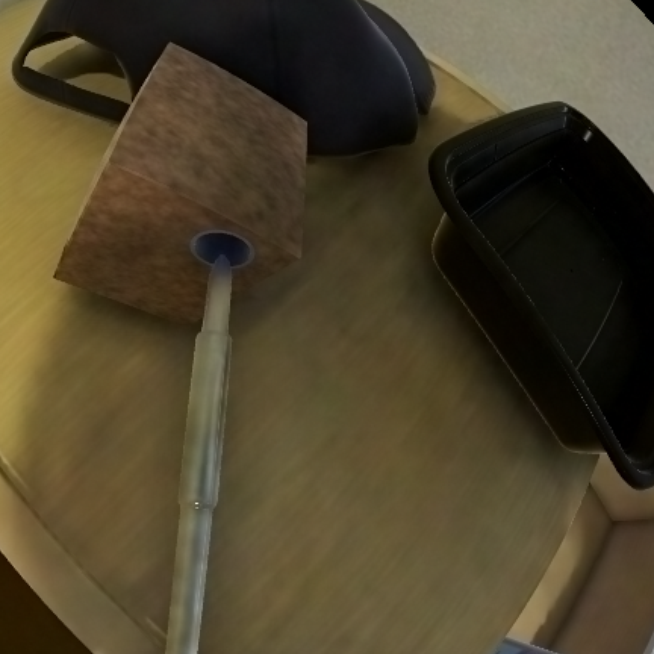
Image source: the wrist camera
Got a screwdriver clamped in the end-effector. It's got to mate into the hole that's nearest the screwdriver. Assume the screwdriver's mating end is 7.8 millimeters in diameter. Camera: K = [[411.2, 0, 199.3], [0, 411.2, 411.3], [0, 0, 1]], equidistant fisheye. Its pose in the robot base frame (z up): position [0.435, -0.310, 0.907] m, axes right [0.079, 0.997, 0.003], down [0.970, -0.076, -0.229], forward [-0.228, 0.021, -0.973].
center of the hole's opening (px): (222, 250)
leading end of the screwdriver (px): (222, 255)
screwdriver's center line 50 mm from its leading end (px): (201, 469)
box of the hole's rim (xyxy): [193, 232, 250, 266]
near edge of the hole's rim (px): (225, 233)
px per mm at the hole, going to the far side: 2.4
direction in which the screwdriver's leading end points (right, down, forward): [0.10, -0.97, 0.22]
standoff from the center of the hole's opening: 0.0 mm
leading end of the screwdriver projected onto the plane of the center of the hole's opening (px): (222, 255)
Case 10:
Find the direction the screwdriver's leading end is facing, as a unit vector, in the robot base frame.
[-0.98, 0.18, 0.01]
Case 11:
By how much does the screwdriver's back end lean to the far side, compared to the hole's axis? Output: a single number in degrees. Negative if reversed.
0
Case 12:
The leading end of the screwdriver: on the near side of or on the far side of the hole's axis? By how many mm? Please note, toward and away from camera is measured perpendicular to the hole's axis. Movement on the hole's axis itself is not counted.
far side, 2.0 mm
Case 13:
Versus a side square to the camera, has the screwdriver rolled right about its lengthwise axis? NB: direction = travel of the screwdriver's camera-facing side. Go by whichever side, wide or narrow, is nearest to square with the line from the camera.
yes
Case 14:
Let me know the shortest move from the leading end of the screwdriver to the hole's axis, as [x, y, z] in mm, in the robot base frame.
[0.0, -0.1, 2.0]
